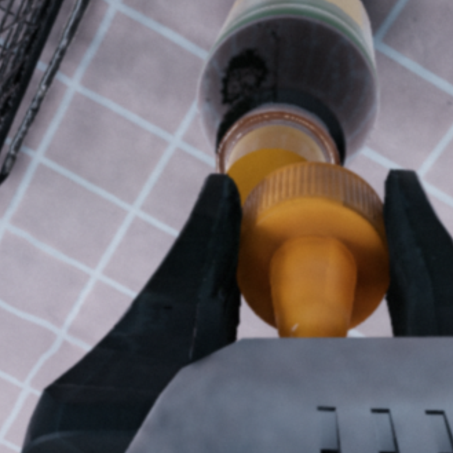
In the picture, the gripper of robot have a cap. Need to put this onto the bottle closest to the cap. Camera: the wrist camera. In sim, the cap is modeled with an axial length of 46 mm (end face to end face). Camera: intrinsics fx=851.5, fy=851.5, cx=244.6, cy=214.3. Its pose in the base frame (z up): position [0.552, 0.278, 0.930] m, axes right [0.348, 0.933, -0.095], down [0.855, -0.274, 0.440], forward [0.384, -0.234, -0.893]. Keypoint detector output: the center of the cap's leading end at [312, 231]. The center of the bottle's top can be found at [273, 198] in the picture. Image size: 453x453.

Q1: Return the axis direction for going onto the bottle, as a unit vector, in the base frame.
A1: [0.00, 0.00, -1.00]
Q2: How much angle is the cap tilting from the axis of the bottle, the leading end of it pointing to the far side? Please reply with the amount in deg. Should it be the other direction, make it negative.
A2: 4
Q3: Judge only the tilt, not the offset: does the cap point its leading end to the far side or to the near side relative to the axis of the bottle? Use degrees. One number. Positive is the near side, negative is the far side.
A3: -4
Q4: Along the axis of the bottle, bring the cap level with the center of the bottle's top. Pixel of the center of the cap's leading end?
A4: [314, 191]
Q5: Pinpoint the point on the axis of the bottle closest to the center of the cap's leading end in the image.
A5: [266, 239]
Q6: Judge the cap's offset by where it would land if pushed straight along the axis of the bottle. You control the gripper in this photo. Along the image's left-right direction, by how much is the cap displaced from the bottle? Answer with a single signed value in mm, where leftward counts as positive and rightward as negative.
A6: -9.6 mm
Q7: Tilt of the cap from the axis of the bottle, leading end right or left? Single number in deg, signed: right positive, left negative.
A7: -1
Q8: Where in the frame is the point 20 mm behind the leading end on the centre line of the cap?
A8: [312, 272]
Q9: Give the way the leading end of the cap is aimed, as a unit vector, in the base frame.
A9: [0.06, -0.04, -1.00]
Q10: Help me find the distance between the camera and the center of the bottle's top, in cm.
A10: 20.0 cm
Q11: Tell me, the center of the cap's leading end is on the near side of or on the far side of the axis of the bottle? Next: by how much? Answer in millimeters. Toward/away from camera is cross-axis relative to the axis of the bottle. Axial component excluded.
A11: 2.9 mm to the near side
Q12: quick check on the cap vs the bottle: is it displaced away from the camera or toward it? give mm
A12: toward the camera, 2.9 mm
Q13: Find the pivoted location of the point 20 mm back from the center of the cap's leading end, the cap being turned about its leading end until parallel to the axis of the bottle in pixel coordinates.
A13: [310, 279]
